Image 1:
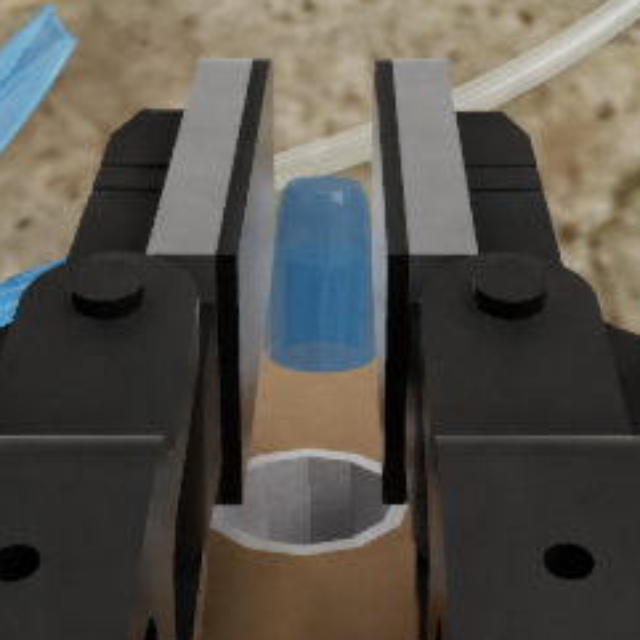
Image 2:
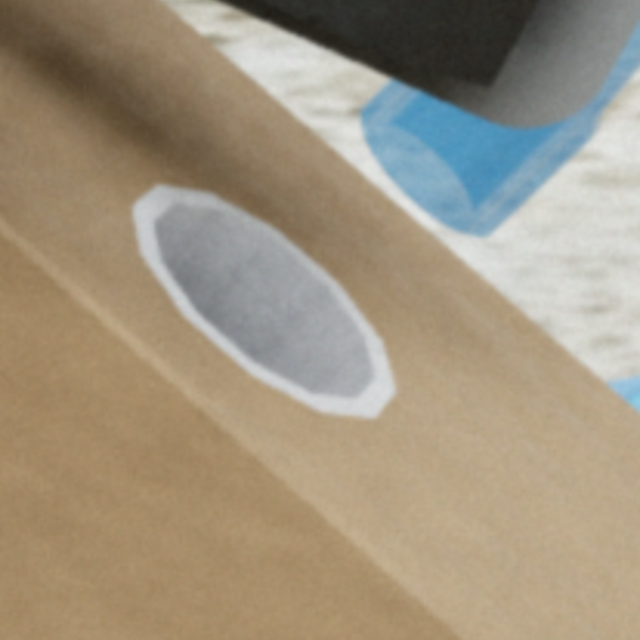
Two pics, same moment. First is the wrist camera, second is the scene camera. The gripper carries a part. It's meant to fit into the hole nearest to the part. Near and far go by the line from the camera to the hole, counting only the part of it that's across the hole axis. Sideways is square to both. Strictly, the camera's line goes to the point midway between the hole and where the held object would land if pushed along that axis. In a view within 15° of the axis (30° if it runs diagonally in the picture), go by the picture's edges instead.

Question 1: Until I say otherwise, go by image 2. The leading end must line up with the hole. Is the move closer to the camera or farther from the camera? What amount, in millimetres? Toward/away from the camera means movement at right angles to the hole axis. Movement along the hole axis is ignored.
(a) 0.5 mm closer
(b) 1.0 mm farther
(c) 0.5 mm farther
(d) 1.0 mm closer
b
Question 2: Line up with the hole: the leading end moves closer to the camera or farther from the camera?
farther
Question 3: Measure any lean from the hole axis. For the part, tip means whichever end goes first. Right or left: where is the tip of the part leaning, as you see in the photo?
left
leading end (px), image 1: (321, 354)
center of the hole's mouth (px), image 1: (306, 498)
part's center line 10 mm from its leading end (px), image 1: (322, 254)
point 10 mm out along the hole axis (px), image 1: (305, 401)
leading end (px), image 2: (424, 172)
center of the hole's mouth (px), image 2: (264, 299)
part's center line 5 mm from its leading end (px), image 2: (480, 118)
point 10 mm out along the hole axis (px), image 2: (360, 187)
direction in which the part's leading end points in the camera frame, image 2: [-0.61, 0.67, 0.41]
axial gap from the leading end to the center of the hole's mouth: 13.9 mm
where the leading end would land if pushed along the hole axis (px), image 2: (289, 328)
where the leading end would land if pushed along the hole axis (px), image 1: (322, 487)
